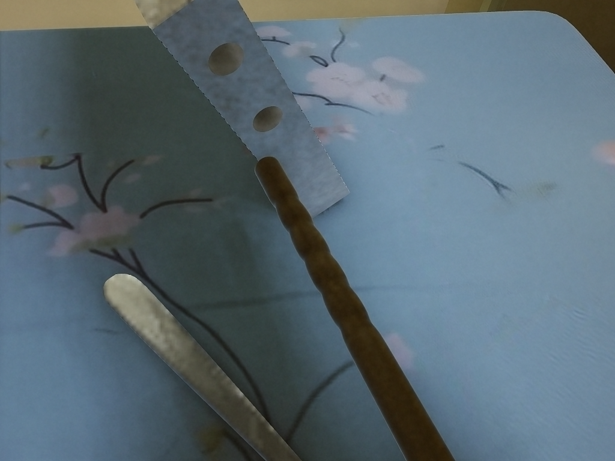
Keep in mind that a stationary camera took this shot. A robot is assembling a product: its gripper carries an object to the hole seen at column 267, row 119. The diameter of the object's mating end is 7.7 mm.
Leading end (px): (266, 165)
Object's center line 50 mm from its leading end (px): (332, 285)
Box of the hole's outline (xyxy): [252, 106, 282, 132]
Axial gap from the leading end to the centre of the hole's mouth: 8.9 mm
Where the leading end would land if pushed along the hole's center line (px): (253, 145)
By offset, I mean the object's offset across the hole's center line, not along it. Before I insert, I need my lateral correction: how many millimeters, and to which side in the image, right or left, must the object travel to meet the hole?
7.8 mm, right
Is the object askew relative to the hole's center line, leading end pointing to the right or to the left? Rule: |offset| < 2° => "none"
none
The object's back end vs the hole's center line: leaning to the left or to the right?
Left
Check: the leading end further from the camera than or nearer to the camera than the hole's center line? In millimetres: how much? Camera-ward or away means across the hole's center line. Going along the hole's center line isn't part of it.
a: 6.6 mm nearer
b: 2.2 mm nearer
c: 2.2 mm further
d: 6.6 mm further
d
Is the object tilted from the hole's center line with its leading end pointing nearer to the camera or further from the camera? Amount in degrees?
Further, 13.4°
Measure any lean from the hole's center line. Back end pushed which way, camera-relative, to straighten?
Away from the camera.
